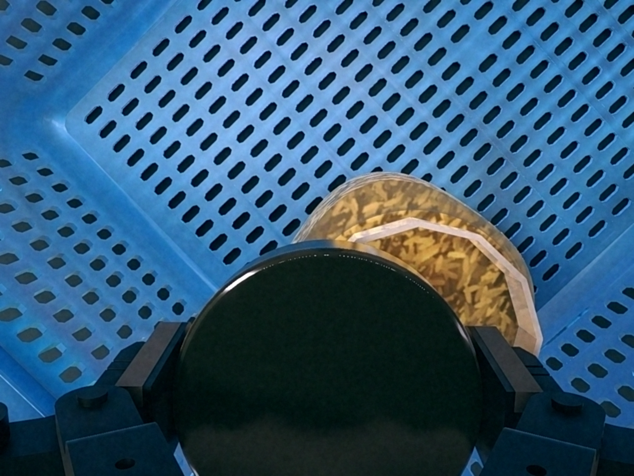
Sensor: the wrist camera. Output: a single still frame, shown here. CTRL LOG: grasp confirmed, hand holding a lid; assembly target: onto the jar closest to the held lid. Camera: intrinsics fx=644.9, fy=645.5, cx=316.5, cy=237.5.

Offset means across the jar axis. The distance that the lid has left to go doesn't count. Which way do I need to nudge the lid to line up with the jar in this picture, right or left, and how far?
Right, 23.3 mm
